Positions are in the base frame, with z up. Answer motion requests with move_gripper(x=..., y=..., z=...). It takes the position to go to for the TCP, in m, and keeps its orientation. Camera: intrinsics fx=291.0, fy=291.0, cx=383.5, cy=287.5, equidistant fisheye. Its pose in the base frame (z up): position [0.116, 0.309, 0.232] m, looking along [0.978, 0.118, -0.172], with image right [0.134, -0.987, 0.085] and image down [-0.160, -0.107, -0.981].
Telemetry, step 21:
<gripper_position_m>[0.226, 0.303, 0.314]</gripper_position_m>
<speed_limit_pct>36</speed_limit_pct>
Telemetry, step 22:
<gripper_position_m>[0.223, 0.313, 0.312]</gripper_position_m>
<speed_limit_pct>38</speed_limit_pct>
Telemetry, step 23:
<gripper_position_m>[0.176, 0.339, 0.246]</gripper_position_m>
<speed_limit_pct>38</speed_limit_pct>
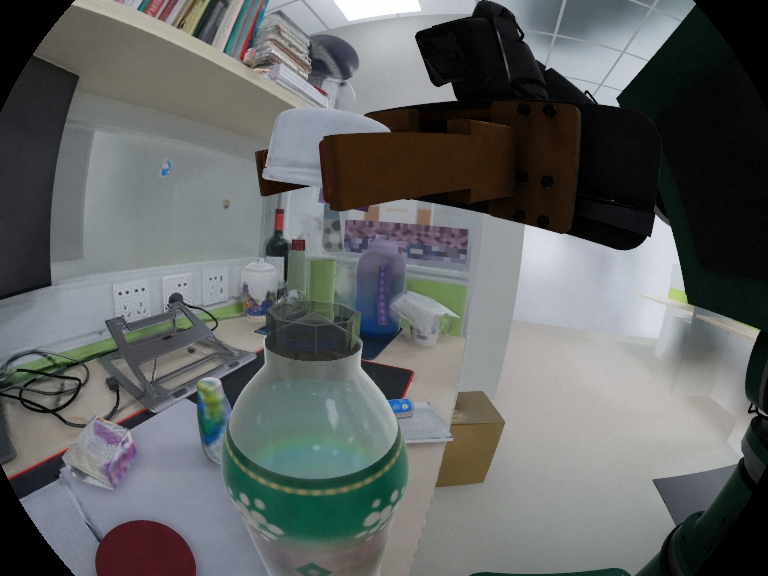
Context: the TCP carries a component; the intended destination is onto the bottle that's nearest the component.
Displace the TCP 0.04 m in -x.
move_gripper(x=0.136, y=0.339, z=0.246)
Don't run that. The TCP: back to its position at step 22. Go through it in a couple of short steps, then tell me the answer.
Now at [0.176, 0.339, 0.246]
Move by [0.047, -0.026, 0.066]
x: 0.176 + 0.047 = 0.223
y: 0.339 - 0.026 = 0.313
z: 0.246 + 0.066 = 0.312
Final answer: move_gripper(x=0.223, y=0.313, z=0.312)
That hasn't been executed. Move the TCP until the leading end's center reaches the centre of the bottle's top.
move_gripper(x=0.178, y=0.340, z=0.214)
